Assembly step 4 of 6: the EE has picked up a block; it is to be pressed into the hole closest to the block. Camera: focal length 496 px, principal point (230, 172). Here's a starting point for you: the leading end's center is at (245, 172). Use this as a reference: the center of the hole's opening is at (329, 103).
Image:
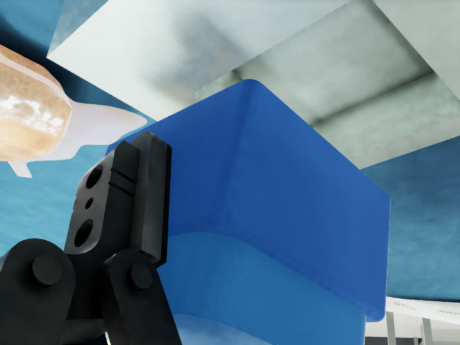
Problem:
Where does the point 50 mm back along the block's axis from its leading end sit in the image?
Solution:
(210, 336)
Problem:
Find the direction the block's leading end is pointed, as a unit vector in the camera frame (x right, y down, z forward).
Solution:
[0.20, -0.85, 0.49]
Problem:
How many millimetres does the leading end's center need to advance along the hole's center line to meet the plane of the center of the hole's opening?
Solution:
29.3 mm
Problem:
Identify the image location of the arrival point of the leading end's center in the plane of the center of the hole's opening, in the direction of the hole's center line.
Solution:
(250, 97)
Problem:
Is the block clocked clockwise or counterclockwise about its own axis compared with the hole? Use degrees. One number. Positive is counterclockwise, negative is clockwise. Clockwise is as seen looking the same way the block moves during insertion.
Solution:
0
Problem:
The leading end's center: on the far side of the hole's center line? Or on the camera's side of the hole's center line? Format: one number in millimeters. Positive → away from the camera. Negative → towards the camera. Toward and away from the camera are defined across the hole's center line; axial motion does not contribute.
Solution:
-3.8
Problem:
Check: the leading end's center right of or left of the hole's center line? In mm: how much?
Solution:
left, 26.8 mm
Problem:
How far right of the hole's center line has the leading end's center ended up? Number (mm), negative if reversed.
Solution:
-26.8
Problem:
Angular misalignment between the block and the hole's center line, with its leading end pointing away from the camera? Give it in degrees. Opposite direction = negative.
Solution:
2
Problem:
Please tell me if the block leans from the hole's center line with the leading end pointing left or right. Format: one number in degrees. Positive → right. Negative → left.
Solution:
8
